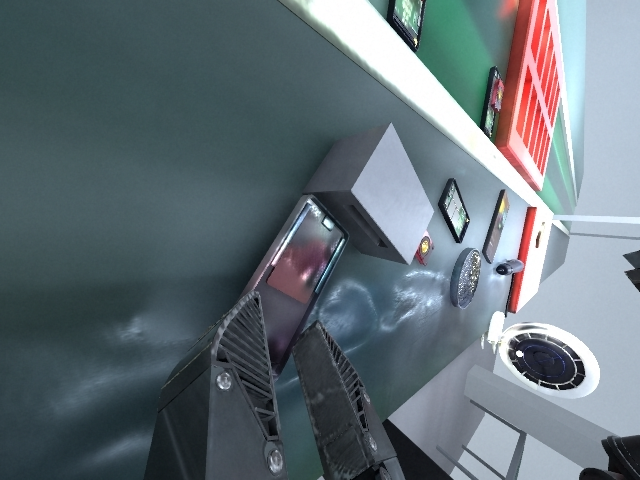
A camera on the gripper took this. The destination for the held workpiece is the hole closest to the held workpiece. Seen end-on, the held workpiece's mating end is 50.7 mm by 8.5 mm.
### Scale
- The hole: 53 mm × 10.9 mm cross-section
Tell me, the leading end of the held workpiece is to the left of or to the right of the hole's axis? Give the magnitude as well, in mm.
27.6 mm left

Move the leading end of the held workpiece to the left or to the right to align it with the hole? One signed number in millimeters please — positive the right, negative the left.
27.6

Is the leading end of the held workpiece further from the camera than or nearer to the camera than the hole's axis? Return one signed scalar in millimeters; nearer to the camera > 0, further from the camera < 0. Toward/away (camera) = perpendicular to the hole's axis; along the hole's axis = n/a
2.4

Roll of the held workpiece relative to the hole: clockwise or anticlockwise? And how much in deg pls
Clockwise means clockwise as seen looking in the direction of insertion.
2° clockwise

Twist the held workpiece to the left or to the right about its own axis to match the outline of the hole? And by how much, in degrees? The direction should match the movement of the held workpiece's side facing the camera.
2° left

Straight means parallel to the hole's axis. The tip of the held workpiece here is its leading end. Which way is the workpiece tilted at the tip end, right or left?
Left

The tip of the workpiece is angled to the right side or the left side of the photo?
It is angled to the left side.
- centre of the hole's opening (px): (366, 228)
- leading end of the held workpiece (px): (329, 215)
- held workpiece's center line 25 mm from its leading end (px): (312, 245)
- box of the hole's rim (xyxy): [341, 204, 388, 248]
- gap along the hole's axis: 6.4 mm
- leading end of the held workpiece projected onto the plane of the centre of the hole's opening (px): (333, 208)
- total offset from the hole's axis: 27.7 mm
